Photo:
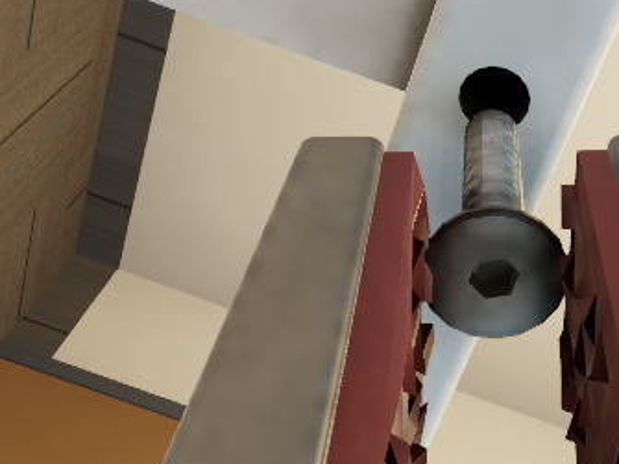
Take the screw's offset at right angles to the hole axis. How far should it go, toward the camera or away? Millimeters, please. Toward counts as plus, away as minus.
+2.9 mm
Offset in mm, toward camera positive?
-2.9 mm
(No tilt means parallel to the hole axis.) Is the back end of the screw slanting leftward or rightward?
It slants rightward.
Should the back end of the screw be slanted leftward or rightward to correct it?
It should be slanted leftward.
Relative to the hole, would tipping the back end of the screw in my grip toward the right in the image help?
No
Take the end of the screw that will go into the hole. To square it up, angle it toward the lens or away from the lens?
Toward the lens
